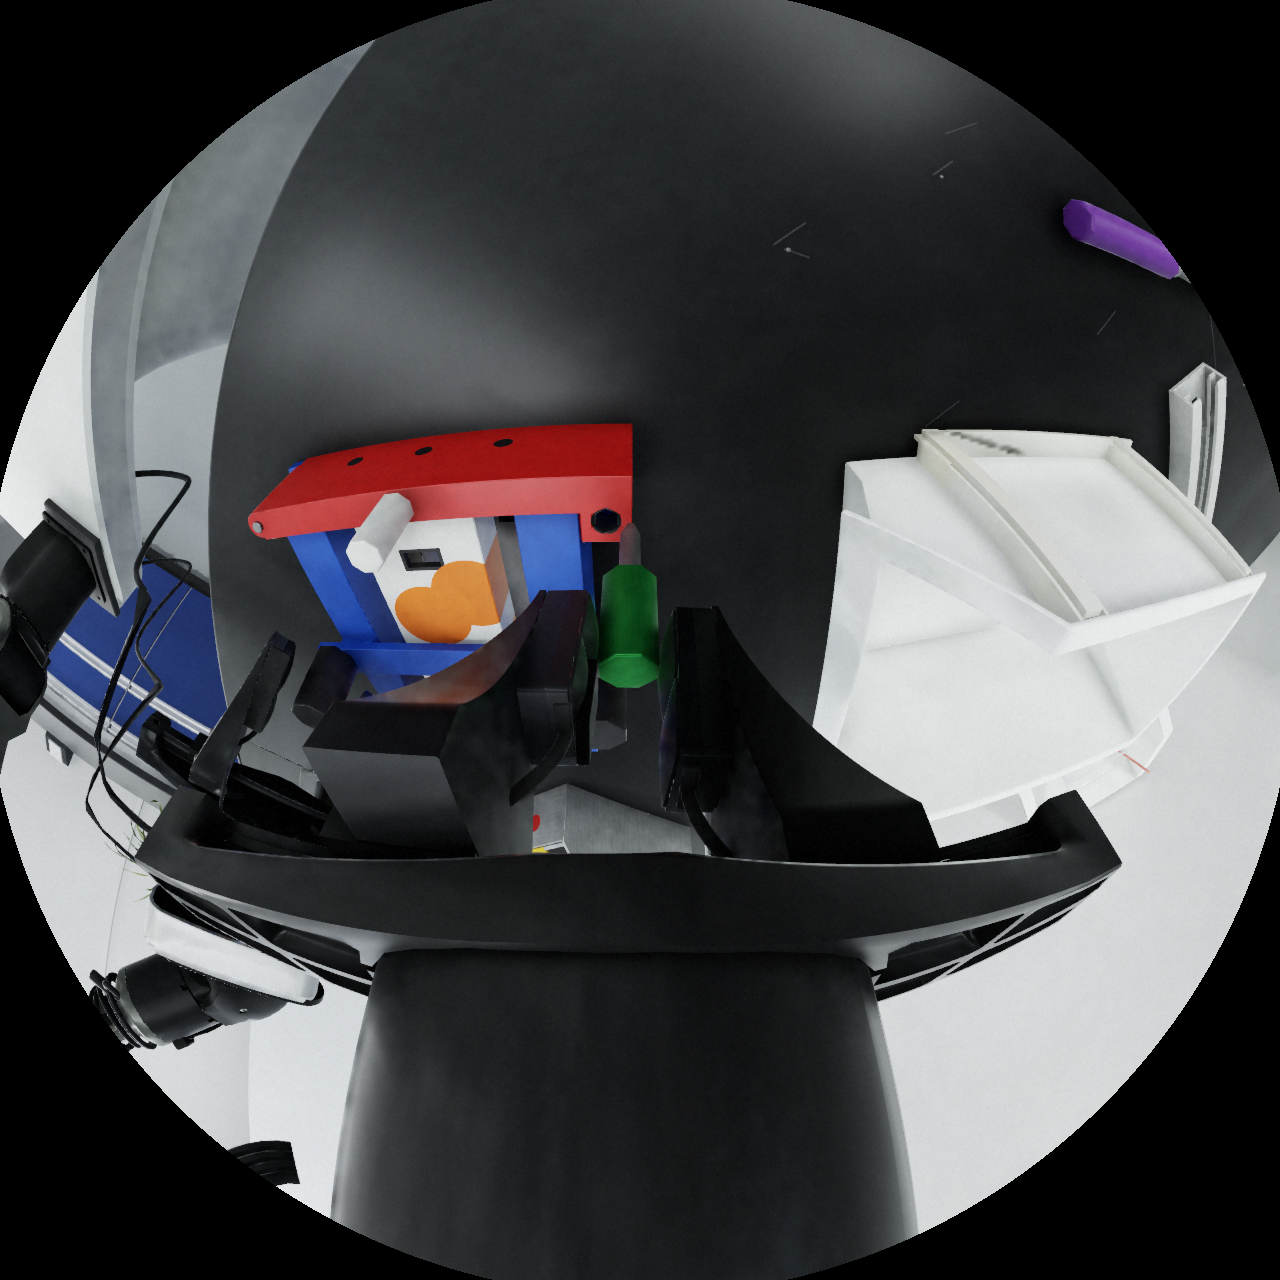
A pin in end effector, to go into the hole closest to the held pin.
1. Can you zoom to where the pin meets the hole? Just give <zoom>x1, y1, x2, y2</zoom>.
<zoom>590, 480, 710, 600</zoom>
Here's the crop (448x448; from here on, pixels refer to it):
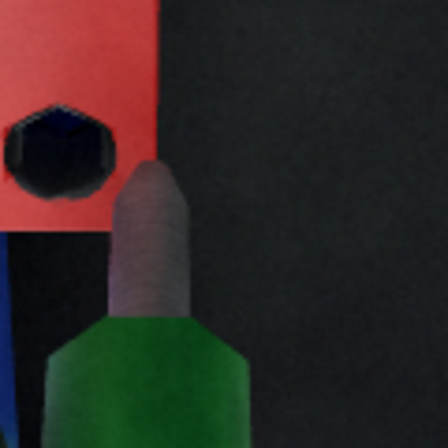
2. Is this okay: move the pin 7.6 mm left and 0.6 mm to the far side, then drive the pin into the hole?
Not yet. Swing the pin's rear end 4.3° to the near side, pivoting on its leading end. Then make that move, and slide it straight in.
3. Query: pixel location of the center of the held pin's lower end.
[151, 171]
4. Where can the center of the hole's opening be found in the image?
[59, 156]
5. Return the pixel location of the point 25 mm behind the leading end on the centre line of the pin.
[147, 390]
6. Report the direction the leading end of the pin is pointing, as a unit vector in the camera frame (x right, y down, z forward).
[0.00, -0.80, 0.60]
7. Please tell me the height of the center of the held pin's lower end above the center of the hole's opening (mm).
2.6 mm
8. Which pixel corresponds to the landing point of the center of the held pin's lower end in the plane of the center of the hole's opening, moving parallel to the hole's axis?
[151, 153]
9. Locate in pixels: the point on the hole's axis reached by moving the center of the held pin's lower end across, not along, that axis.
[58, 174]
